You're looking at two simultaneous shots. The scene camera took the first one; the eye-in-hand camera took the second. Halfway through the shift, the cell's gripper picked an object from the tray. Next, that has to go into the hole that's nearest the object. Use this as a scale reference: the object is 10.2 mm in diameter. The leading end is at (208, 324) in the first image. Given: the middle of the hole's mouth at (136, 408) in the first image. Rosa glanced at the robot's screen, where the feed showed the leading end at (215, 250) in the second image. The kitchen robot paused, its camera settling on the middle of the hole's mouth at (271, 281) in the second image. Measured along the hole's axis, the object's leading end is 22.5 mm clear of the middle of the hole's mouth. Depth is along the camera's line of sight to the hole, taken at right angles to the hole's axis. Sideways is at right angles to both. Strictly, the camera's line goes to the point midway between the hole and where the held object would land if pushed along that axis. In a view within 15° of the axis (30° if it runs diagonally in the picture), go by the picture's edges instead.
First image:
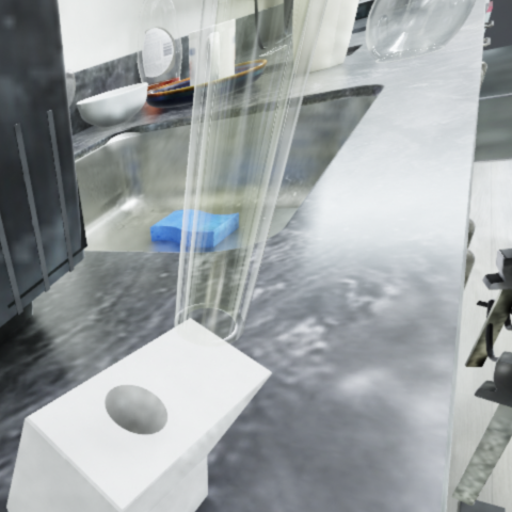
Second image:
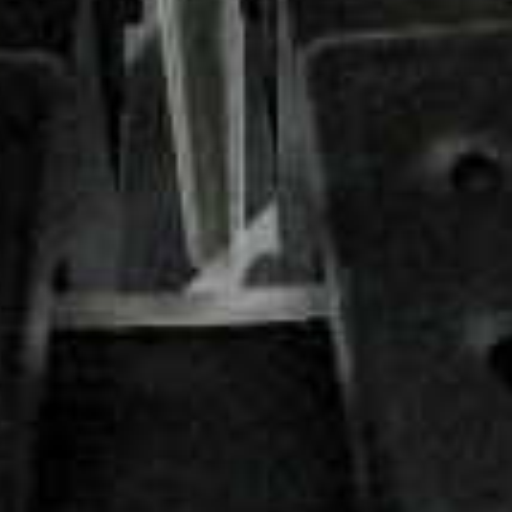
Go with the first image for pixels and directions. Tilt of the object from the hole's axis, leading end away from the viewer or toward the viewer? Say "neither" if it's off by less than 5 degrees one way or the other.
away
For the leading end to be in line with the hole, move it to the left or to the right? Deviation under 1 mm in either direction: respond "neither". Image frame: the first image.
left
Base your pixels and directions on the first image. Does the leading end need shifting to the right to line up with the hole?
no
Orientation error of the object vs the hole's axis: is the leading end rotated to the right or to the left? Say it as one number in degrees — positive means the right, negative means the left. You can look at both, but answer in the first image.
15
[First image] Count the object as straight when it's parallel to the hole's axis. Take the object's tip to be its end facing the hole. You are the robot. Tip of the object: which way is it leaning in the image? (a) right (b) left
a
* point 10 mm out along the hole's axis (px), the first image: (154, 372)
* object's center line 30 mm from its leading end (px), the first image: (246, 98)
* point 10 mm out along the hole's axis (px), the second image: (255, 270)
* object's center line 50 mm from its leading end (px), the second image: (210, 166)
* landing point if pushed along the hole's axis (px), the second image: (253, 276)
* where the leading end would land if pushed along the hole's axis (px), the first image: (156, 416)
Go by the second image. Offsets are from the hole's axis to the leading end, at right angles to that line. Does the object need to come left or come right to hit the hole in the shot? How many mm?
Right, 3.8 mm
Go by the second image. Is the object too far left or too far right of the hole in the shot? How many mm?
Left, 3.8 mm
